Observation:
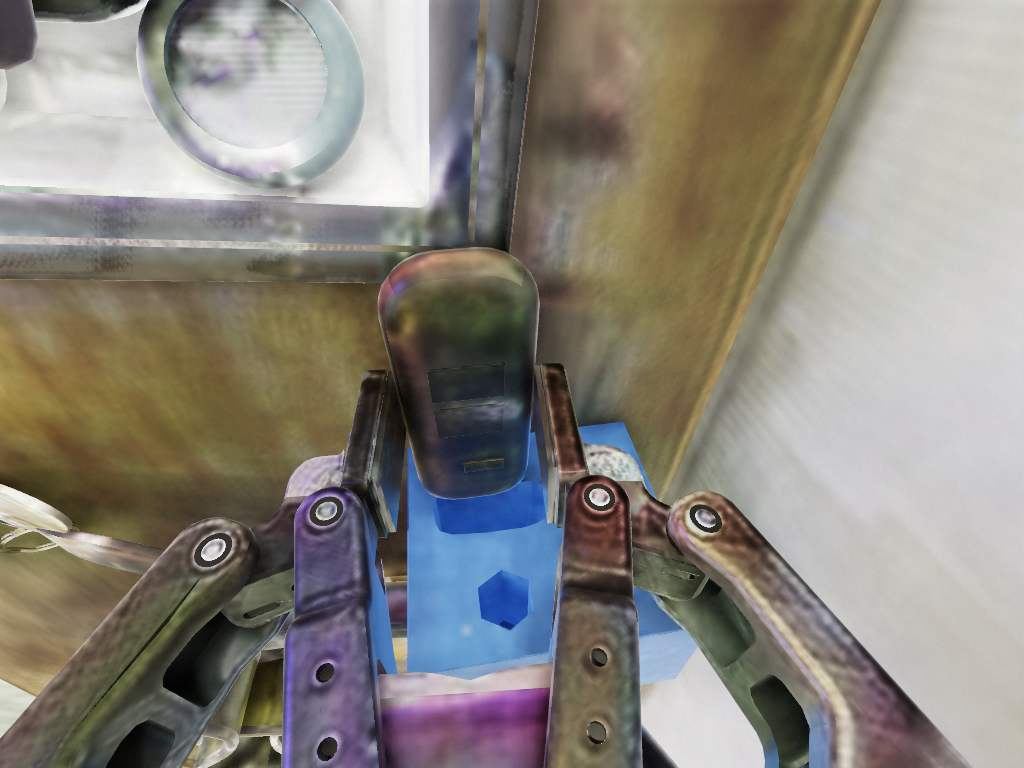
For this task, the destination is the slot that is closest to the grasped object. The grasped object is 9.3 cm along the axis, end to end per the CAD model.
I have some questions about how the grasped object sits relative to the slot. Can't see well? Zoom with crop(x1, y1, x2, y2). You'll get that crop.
crop(230, 100, 800, 670)
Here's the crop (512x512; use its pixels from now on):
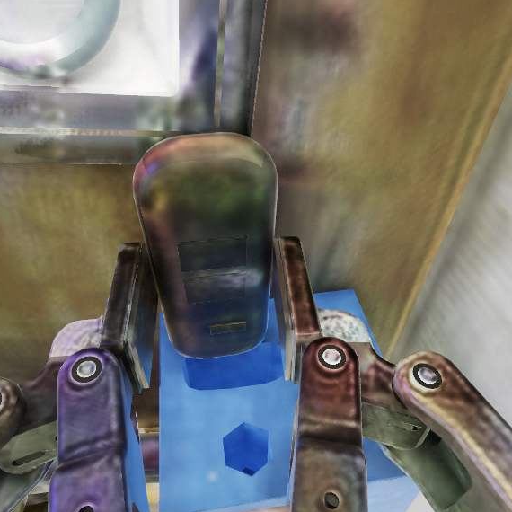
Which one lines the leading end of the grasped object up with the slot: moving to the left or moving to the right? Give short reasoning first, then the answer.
Leading end at (220,347), slot at (235,366)
Gap along the axis ≈ 3.1 mm
Pushed straight in, it lands at (220,351)
Its miss has a component of 14.1 px to the left
Scale that way ≈ 2.6 px/mm
Offset = 14.1 / 2.6 = 5.4 mm
Answer: right
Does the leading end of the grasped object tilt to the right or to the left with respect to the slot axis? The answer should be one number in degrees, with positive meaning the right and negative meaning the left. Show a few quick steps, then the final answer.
Leading end at (220,347)
50 mm back along its center line: (212,264)
If it were straight, that would be at (211,251)
The difference has a component of 0.9 px to the right
At about 3.3 px/mm, that's 0.9 / 3.3 = 0.3 mm
Its back end leans asin(0.3 / 50) = 0° that way
Answer: 0
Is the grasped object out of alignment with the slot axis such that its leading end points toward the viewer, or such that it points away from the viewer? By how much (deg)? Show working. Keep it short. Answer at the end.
If it were straight, the grasped object would be seen about 36° from end-on
It's seen about 29° from end-on
Its back end leans 36 - 29 = 7° toward the viewer, so its leading end points away from the viewer
Answer: 7° away
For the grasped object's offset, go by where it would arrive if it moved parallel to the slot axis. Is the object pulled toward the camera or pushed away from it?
pushed
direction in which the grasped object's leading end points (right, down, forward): [-0.01, 0.66, 0.75]
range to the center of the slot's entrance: 17.3 cm
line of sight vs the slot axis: 33°
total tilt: 6°
